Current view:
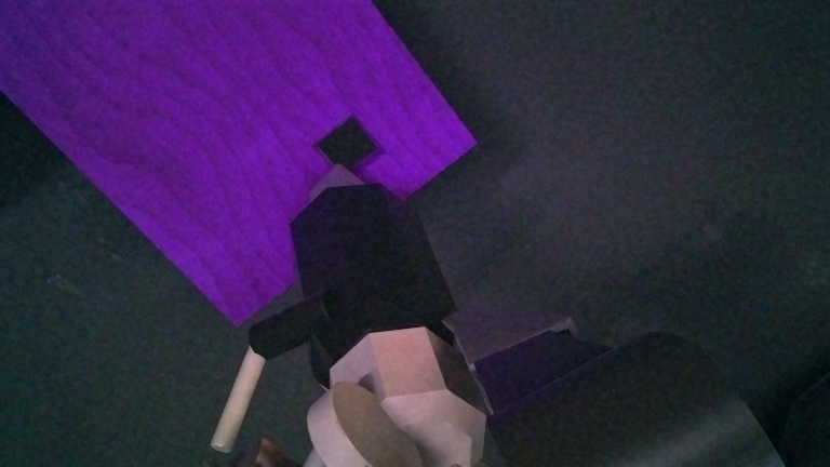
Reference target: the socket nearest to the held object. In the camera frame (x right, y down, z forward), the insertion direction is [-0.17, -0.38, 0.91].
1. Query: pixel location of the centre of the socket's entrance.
[348, 150]

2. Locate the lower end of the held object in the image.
[337, 182]

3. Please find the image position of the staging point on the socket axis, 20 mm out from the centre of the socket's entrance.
[358, 178]

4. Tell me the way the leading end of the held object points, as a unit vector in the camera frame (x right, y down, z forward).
[-0.21, -0.53, 0.82]

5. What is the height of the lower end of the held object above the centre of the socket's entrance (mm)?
3.5 mm

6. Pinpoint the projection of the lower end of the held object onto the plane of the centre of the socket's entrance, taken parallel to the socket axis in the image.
[335, 177]

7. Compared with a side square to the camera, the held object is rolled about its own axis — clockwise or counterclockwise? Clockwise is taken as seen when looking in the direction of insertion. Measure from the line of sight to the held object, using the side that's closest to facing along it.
Counterclockwise

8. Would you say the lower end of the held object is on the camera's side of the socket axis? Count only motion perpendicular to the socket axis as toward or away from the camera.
No

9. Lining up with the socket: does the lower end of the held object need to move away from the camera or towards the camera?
Towards

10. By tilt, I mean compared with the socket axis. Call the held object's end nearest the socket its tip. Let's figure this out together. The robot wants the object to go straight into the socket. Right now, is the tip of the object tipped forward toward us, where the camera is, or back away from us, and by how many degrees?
Forward toward us, 11 degrees.

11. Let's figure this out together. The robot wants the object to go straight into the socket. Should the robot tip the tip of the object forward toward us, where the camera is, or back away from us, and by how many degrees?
Back away from us, 11 degrees.

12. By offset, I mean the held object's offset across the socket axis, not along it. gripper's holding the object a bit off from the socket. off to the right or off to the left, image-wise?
to the left

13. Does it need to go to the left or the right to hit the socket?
right

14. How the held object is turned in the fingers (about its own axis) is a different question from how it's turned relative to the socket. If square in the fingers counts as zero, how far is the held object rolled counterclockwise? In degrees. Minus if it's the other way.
14

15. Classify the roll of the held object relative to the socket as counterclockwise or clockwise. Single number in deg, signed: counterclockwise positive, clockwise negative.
9

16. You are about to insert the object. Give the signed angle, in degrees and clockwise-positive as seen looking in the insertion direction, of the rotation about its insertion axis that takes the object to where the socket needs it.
+9°
